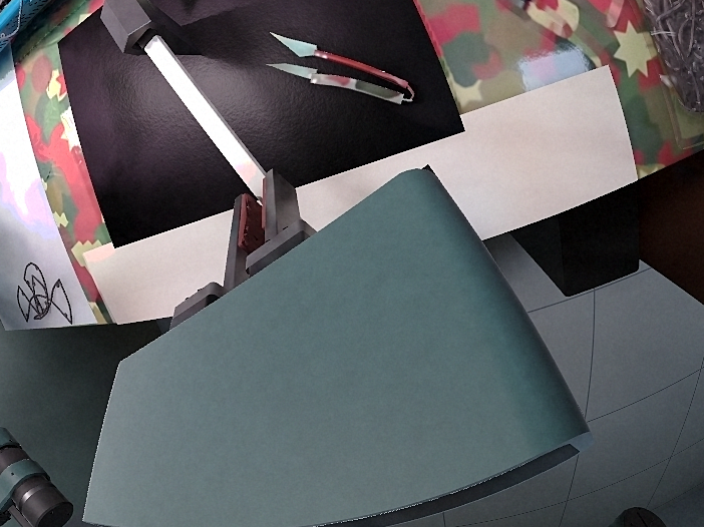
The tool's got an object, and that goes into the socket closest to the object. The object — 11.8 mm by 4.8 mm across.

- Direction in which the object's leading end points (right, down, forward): [-0.62, -0.79, -0.04]
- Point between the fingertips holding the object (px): (265, 195)
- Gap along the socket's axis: 3 mm

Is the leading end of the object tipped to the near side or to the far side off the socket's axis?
Near side

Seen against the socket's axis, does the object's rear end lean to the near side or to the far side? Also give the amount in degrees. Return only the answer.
3° to the far side
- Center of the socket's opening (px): (144, 39)
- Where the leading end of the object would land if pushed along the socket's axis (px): (149, 38)
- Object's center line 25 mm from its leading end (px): (174, 72)
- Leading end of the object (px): (151, 41)

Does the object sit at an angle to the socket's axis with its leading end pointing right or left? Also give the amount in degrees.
1° left

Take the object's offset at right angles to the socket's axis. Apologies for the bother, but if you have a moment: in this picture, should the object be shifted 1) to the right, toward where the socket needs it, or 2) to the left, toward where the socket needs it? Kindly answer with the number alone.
2

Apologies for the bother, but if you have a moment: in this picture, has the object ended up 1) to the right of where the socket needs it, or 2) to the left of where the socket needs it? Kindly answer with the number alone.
1

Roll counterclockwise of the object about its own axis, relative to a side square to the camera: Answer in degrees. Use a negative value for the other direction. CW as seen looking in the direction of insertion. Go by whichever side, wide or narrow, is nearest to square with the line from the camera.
25

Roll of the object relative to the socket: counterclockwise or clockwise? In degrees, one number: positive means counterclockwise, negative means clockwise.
3
